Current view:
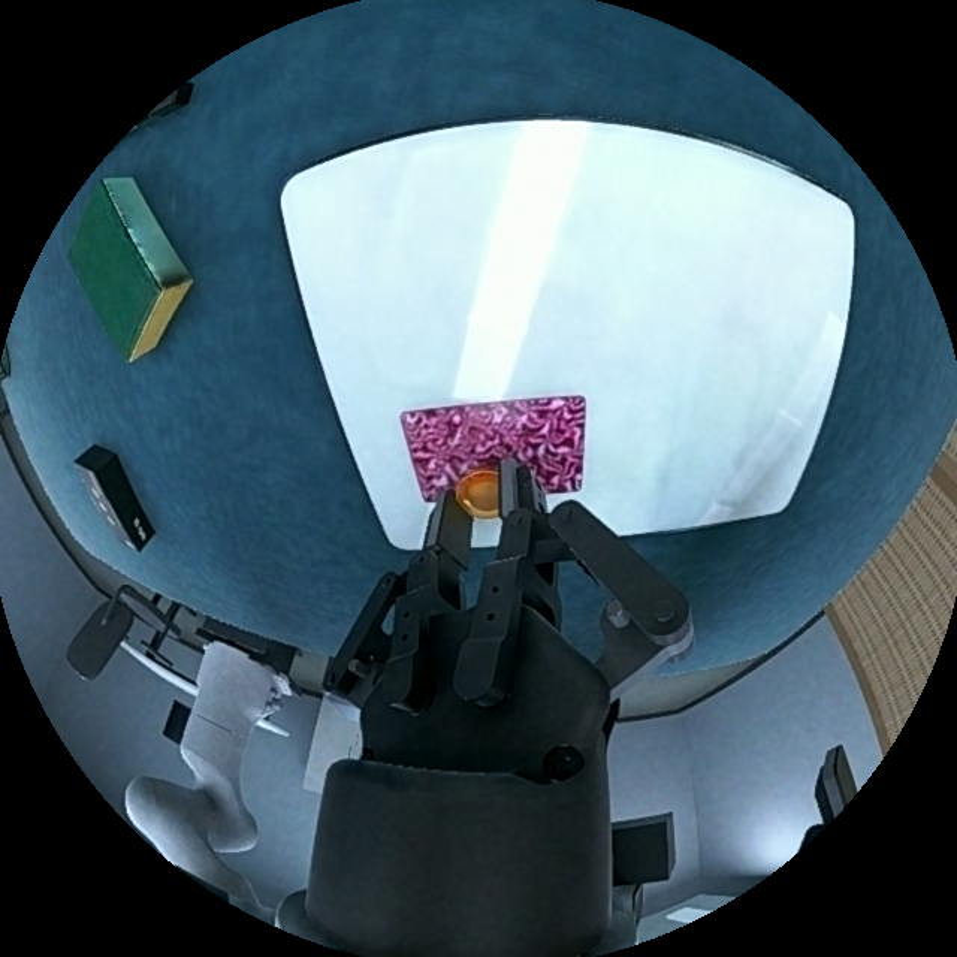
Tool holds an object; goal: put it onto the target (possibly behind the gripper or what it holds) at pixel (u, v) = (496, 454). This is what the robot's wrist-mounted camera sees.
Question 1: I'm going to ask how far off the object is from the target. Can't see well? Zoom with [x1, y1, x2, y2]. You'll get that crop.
[370, 290, 700, 620]
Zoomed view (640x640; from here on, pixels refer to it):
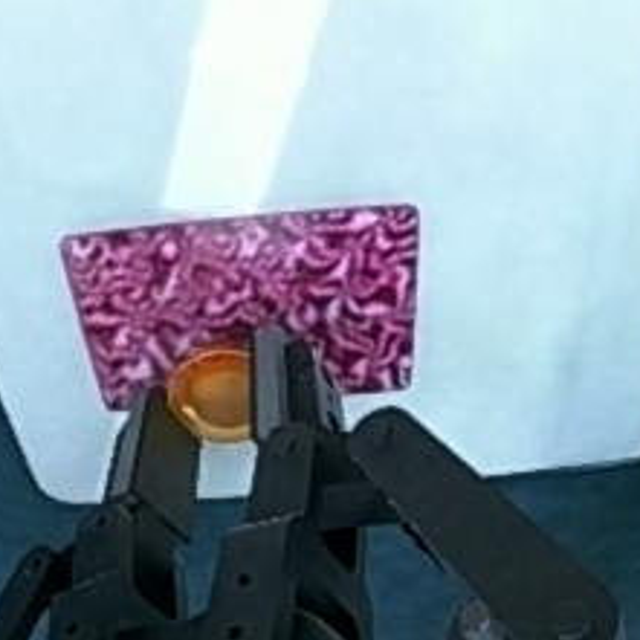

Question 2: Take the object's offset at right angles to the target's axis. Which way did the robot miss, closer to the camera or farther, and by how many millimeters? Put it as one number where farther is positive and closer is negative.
+14.2 mm

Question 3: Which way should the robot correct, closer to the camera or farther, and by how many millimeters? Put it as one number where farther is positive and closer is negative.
-14.2 mm

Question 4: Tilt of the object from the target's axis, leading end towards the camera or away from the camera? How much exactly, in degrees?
towards, 1°
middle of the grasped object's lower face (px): (228, 389)
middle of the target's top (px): (247, 318)
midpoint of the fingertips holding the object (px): (223, 401)
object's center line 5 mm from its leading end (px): (227, 402)
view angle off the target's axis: 33°
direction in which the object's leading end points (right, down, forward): [0.05, -0.62, 0.78]
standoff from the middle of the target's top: 11.3 mm
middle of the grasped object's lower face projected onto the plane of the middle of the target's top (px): (229, 362)
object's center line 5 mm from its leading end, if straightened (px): (227, 401)
